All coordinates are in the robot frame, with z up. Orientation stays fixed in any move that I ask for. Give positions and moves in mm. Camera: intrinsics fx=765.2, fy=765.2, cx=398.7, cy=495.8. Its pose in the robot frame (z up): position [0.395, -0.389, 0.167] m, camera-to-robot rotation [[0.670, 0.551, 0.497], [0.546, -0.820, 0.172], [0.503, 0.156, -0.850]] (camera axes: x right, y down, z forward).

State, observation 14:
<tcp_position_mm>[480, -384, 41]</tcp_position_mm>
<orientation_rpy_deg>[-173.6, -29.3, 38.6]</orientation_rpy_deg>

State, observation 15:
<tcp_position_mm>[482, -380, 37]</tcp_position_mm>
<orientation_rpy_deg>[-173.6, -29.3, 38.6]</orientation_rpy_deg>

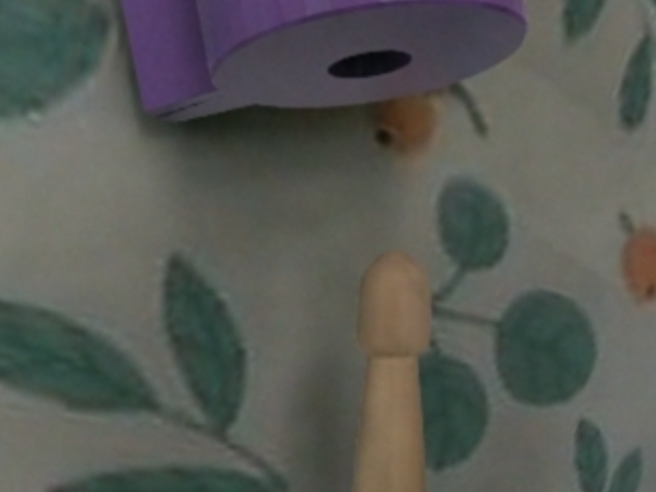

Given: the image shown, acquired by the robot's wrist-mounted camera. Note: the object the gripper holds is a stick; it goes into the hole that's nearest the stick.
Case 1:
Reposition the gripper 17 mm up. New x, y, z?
[482, -380, 54]

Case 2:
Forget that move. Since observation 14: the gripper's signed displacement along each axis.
[2, 4, -4]

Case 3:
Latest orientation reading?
[-173.6, -29.3, 38.6]
